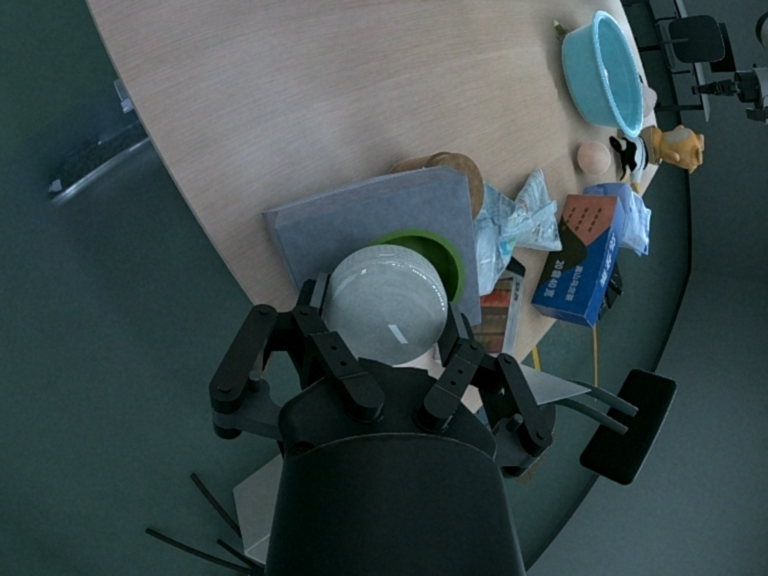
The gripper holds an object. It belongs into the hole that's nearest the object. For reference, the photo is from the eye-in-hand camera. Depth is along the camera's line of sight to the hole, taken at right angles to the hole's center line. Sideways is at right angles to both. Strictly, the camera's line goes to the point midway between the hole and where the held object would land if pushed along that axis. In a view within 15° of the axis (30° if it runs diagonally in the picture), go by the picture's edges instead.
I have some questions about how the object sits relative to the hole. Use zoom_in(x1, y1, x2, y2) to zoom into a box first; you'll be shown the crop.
zoom_in(230, 150, 570, 490)
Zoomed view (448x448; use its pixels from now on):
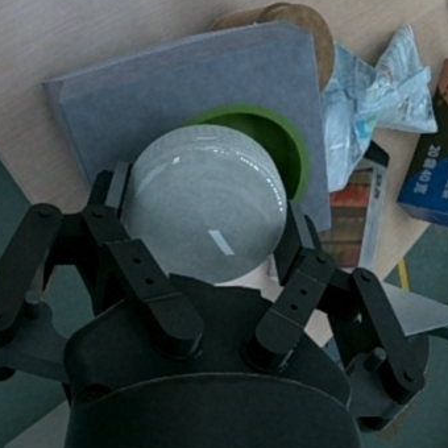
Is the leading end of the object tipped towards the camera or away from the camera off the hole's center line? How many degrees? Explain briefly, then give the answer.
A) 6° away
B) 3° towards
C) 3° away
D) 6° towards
Leading end at (204, 196)
20 mm back along its center line: (205, 219)
If it were straight, that would be at (214, 221)
The difference has a component of 4.3 px towards the camera
At about 1.94 px/mm, that's 4.3 / 1.94 = 2.2 mm
Its back end leans asin(2.2 / 20) = 6° that way, so its leading end points away from the camera
Final answer: A
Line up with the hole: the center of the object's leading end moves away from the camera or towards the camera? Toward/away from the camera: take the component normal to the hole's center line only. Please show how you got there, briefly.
Leading end at (204, 196), hole at (232, 182)
Gap along the axis ≈ 19.9 mm
Pushed straight in, it lands at (195, 176)
Its miss has a component of 21.0 px towards the camera
Scale that way ≈ 1.71 px/mm
Offset = 21.0 / 1.71 = 12.3 mm
Final answer: Away
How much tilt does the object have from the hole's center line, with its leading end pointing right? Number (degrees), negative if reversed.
8
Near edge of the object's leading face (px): (172, 130)
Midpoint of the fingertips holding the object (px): (204, 198)
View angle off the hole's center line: 33°
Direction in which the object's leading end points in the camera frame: [-0.03, -0.45, 0.89]
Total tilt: 10°
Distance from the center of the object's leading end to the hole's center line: 19.6 mm
